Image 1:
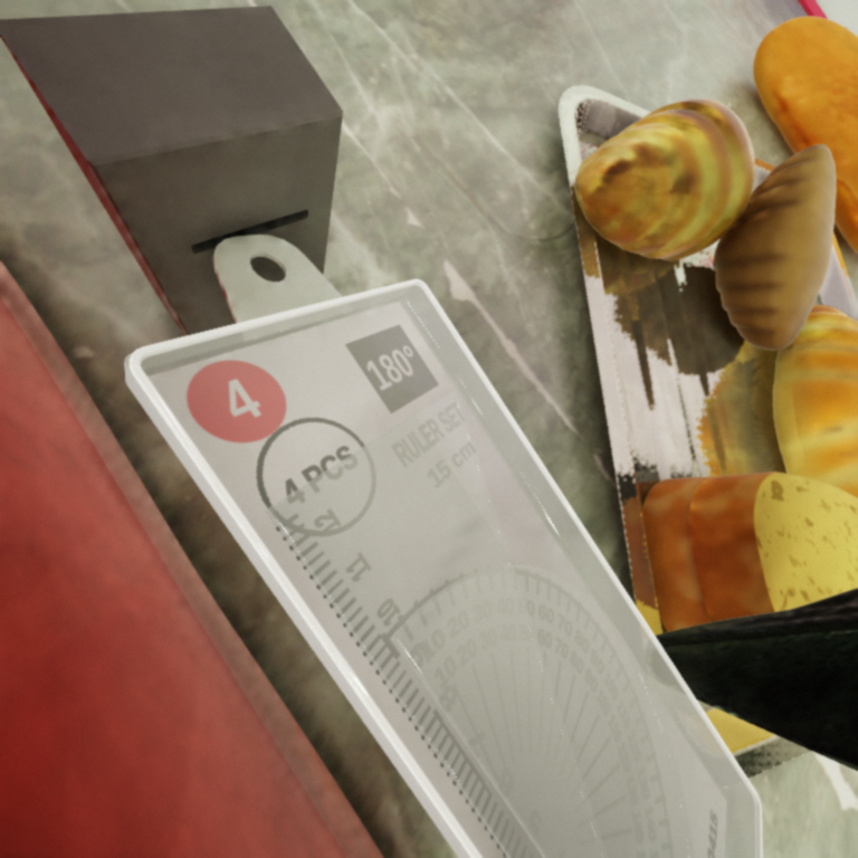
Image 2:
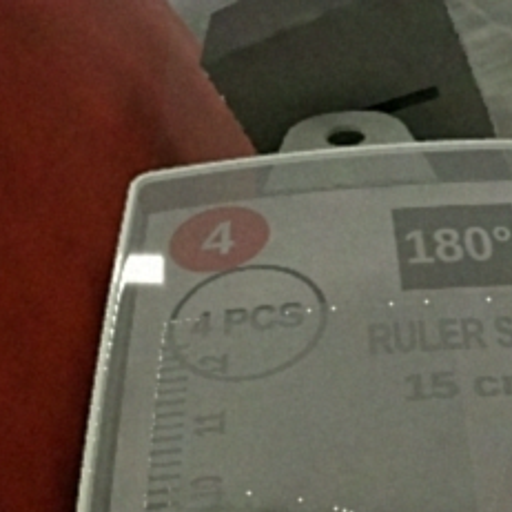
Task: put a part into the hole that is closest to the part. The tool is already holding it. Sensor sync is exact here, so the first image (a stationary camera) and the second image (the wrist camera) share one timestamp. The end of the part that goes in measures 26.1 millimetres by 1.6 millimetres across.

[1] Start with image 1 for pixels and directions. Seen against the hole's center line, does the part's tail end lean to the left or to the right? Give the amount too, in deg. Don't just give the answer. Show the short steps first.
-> Leading end at (247, 237)
50 mm back along its center line: (377, 432)
If it were straight, that would be at (380, 430)
The difference has a component of 3.9 px to the left
At about 4.66 px/mm, that's 3.9 / 4.66 = 0.8 mm
Its tail end leans asin(0.8 / 50) = 1° that way, so its leading end points to the right
=> Left, 1°
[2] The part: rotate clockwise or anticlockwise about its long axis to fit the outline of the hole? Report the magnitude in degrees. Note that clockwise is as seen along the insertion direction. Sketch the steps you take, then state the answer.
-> Across its leading end, its midline runs from (213, 239) to (276, 234)
Matched to the hole, that would run from (214, 247) to (278, 227)
So it's rolled about 18° clockwise
=> Anticlockwise, 18°
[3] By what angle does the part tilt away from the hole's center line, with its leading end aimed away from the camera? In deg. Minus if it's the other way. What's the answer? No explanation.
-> -2
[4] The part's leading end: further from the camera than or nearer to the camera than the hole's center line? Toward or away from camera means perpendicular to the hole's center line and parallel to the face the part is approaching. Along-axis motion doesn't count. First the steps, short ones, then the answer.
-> Image 1: leading end at (247, 237), hole at (254, 230)
Image 2: leading end at (344, 114), hole at (368, 113)
Let g be the gap along the axis, d the offset away from image 1's camera, and s the offset to the right in image 1
s ≈ -2.0 mm
In image 1 it looks 0.4 mm out along the axis: 0.82 g + 0.58 d + 0.01 s = 0.4
In image 2 it looks -4.1 mm across the axis (right is positive): 0.58 d + 0.81 s = -4.1
Solving: g = 3.5 mm, d = -4.3 mm
=> Nearer
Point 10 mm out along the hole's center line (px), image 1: (279, 267)
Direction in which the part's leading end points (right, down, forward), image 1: [-0.55, -0.84, -0.03]
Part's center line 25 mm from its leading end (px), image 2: (350, 195)
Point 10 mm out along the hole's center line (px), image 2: (370, 141)
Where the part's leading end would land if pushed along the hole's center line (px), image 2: (344, 105)
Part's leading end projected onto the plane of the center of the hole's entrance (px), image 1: (237, 223)
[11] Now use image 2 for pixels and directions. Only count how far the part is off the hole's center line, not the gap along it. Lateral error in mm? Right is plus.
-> -4.2 mm
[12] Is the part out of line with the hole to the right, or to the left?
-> left
